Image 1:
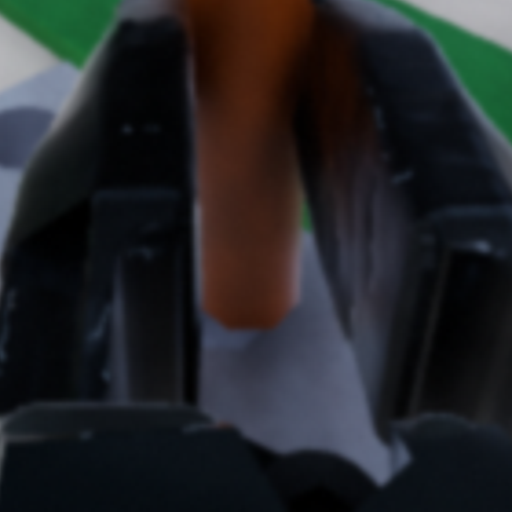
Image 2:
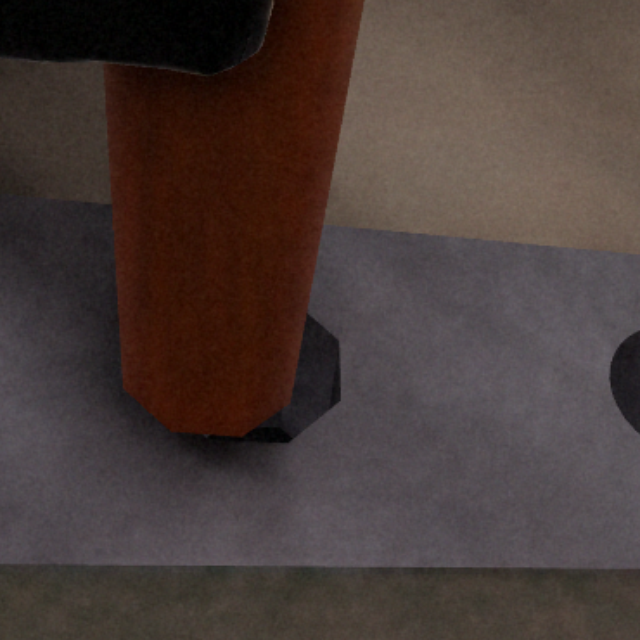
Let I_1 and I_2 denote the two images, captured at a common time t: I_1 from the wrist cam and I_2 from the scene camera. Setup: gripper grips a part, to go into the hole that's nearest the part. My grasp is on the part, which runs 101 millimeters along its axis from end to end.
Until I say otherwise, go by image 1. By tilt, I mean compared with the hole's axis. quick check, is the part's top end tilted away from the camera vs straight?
no

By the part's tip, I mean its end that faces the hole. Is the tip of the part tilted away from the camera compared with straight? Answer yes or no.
yes

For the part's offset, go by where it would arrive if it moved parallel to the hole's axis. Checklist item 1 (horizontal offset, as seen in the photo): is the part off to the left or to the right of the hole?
Right

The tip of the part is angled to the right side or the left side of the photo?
It is angled to the right side.

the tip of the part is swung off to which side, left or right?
right

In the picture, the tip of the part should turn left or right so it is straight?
left
